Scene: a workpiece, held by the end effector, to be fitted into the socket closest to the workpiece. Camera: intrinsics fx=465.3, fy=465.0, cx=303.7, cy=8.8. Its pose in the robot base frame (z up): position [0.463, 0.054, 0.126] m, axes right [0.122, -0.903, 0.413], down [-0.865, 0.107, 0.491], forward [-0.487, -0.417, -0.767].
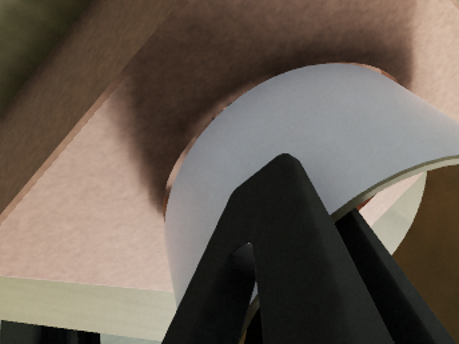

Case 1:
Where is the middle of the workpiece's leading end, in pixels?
[313, 200]
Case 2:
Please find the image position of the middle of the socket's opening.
[300, 172]
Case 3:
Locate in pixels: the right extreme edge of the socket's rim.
[410, 105]
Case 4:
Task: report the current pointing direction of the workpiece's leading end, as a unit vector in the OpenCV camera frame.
[-0.39, -0.22, 0.89]
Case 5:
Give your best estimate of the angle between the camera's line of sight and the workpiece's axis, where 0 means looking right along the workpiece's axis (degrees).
43°
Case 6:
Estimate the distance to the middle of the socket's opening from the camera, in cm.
15.0 cm
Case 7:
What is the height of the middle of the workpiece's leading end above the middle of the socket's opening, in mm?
13 mm
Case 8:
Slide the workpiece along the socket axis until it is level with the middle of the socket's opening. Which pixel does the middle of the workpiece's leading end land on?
[295, 166]
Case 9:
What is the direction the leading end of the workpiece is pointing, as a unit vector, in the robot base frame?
[-0.29, -0.04, -0.95]
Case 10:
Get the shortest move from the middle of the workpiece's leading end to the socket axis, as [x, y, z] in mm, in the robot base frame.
[-3.3, -2.0, 0.0]
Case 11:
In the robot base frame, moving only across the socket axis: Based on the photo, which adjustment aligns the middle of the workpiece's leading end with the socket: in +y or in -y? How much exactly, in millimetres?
-y, 2 mm
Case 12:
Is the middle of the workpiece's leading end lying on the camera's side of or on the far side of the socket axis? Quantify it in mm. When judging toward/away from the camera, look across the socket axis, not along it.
Camera's side, 4 mm
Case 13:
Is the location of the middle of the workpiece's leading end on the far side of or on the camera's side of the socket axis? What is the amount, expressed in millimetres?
Camera's side, 4 mm
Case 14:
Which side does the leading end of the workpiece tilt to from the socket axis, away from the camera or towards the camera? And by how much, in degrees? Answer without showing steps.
Away, 17°
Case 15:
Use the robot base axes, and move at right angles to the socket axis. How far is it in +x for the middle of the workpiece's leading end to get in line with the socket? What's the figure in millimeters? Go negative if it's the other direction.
-3
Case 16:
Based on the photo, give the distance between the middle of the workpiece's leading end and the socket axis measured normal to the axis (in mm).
4 mm
